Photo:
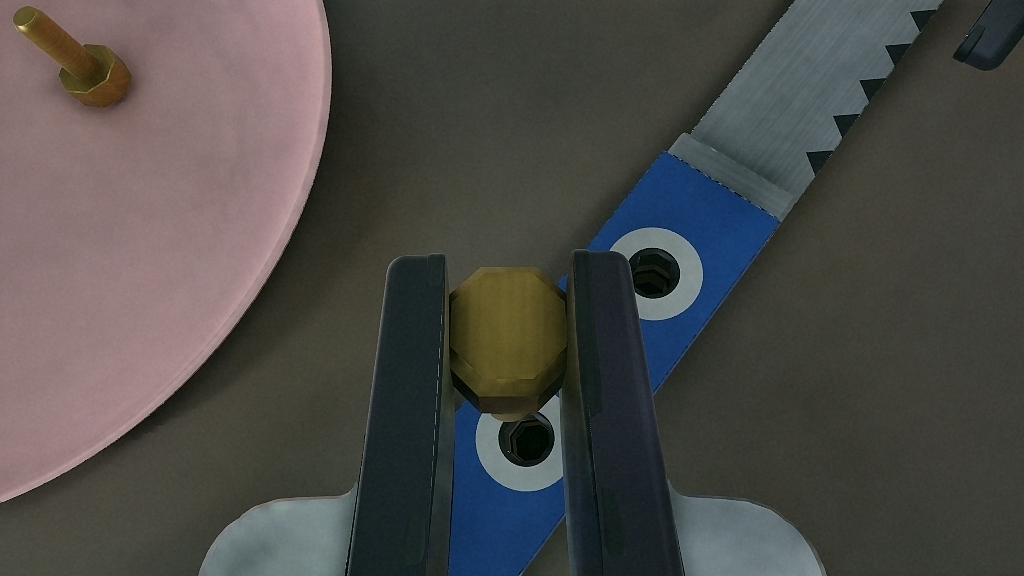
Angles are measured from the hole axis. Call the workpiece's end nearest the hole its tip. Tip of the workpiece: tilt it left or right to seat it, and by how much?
Right by 7°

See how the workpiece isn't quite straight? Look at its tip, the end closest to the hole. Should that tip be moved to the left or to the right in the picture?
Right

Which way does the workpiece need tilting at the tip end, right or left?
Right

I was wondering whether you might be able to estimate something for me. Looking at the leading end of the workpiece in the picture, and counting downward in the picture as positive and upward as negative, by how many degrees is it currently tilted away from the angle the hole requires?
+8°

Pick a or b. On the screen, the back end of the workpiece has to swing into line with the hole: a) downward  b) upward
a

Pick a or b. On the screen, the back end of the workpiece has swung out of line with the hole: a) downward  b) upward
b

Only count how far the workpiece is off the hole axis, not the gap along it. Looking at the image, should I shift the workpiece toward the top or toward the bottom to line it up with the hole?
Shift it toward the bottom of the image.

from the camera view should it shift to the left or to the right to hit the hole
to the left
